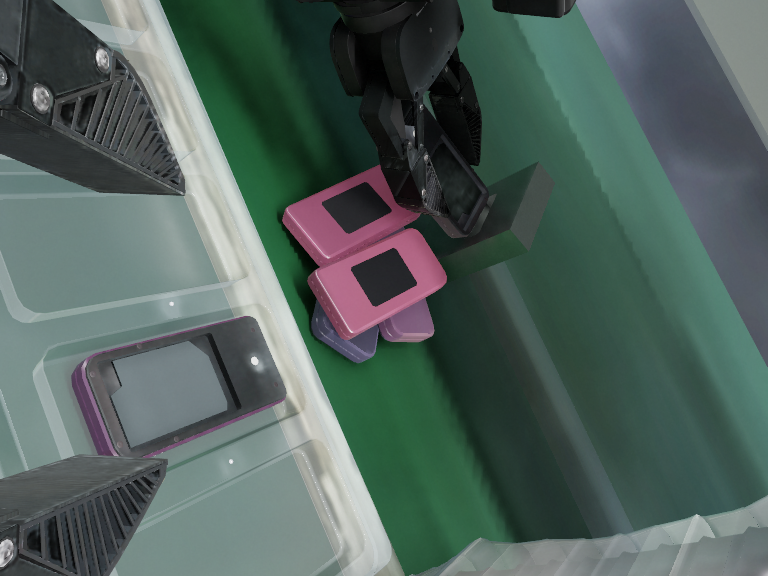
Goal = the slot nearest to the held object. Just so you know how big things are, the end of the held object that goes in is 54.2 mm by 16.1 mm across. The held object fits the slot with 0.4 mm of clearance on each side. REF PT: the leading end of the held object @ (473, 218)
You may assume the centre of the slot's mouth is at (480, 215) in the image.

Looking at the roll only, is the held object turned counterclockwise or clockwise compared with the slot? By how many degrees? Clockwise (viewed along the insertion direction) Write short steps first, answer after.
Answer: Across its leading end, its midline runs from (462, 238) to (484, 198)
Matched to the slot, that would run from (467, 237) to (479, 199)
So it's rolled about 12° clockwise
Answer: Clockwise, 12°
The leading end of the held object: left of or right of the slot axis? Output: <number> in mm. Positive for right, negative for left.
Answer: -6.0
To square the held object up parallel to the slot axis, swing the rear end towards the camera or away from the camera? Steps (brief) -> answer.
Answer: If it were straight, the held object would be seen about 69° from end-on
It's seen about 59° from end-on
Its rear end leans 69 - 59 = 10° towards the camera, so its leading end points away from the camera
Answer: Away
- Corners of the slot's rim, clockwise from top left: (482, 199), (497, 192), (478, 233), (463, 240)
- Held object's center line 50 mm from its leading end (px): (440, 176)
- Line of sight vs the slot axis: 69°
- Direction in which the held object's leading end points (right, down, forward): [0.60, 0.61, 0.51]
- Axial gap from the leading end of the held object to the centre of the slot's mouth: 4.1 mm
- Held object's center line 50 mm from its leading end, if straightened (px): (436, 174)
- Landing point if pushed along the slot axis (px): (476, 221)
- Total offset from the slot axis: 7.3 mm
